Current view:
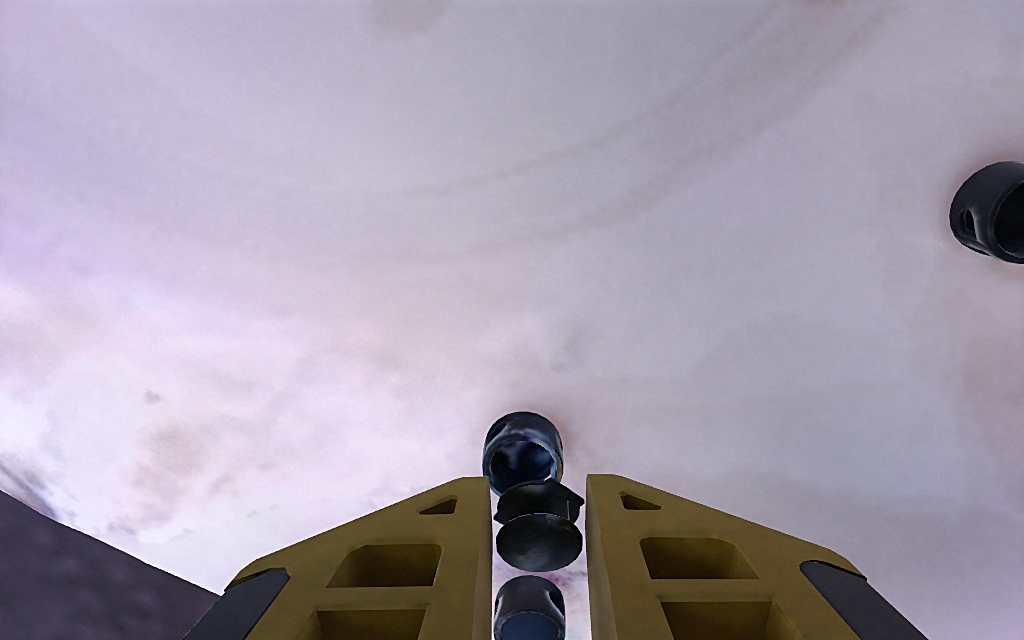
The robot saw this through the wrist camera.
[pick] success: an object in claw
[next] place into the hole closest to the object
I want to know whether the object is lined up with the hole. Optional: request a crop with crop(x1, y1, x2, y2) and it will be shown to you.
crop(370, 300, 710, 640)
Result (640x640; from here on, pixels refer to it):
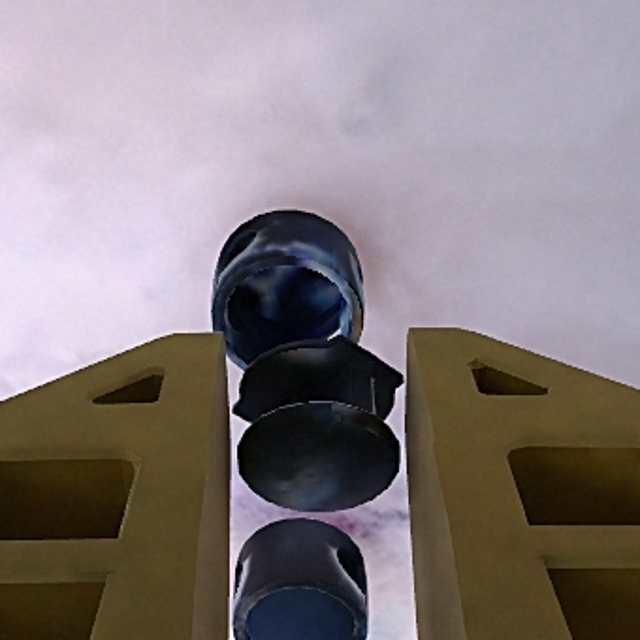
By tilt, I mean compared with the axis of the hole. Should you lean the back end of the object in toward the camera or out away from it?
toward
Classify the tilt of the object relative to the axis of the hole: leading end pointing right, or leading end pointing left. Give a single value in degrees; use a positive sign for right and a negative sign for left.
-1
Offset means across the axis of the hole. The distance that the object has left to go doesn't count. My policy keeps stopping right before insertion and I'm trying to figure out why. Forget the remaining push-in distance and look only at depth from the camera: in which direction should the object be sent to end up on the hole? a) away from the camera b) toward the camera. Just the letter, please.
a
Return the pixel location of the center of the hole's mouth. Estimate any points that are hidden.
[287, 322]
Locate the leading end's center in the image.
[316, 388]
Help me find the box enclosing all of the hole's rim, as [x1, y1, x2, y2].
[224, 267, 350, 375]
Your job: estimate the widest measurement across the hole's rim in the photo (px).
126 px
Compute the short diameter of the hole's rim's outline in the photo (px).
107 px
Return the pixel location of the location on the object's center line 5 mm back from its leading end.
[318, 439]
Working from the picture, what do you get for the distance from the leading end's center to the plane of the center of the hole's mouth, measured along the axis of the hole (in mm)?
21.9 mm
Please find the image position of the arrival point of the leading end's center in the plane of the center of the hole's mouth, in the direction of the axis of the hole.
[315, 252]
